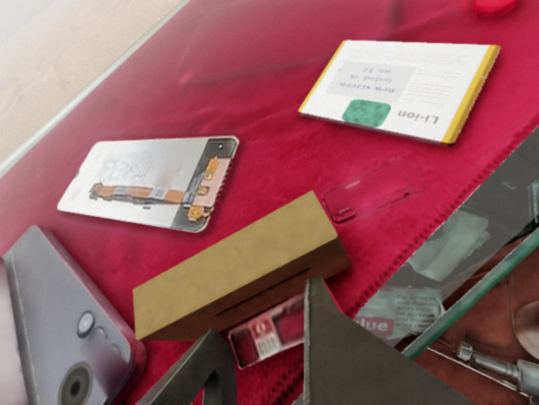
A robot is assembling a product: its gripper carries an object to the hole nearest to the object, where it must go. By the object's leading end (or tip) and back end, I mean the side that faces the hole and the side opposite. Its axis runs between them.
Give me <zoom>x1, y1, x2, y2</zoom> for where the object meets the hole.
<zoom>180, 210, 340, 370</zoom>
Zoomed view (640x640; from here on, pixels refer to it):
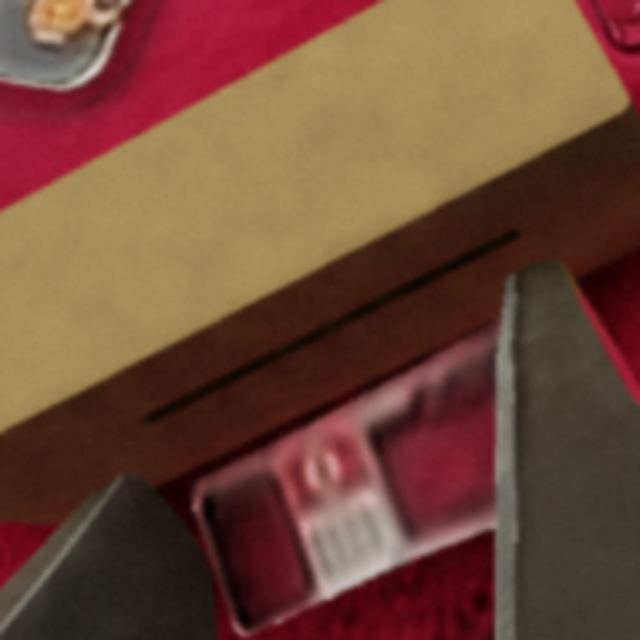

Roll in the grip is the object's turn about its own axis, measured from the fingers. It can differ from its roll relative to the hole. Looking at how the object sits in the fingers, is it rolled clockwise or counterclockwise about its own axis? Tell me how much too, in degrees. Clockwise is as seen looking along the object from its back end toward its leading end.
10° counterclockwise

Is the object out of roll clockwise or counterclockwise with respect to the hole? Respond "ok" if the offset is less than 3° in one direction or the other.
Counterclockwise

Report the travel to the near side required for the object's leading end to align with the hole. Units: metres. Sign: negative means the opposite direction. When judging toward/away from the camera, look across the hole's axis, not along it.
0.0002

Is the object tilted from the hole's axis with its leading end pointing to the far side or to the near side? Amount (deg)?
10° to the near side

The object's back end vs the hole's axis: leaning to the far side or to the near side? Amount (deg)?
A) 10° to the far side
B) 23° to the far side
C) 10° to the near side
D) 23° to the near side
A

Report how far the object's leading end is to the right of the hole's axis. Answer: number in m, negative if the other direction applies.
0.0004

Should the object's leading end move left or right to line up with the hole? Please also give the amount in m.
0.0004 m left
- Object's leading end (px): [349, 394]
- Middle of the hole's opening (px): [323, 330]
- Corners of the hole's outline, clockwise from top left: [131, 422], [514, 228], [523, 236], [148, 425]
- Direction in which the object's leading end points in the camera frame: [-0.40, -0.83, 0.39]
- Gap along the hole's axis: 0.0066 m
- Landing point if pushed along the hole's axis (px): [328, 329]
